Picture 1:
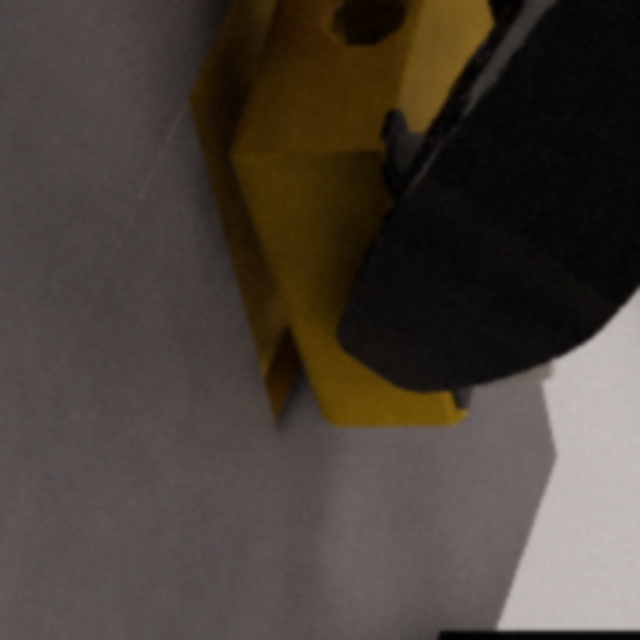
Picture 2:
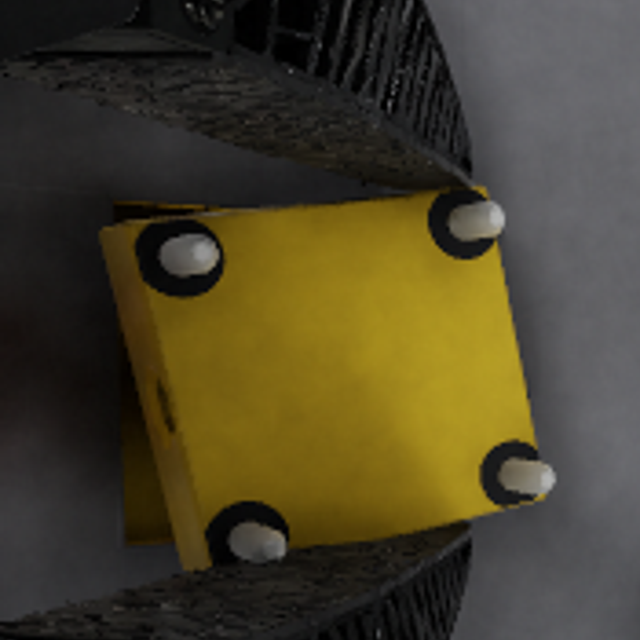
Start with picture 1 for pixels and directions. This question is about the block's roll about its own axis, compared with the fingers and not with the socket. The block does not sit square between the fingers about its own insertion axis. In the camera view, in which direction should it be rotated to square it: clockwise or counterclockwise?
Clockwise
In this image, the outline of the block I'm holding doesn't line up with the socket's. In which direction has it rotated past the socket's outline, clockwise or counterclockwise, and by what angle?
Counterclockwise, 11°.
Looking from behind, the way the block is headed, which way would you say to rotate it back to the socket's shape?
Clockwise.
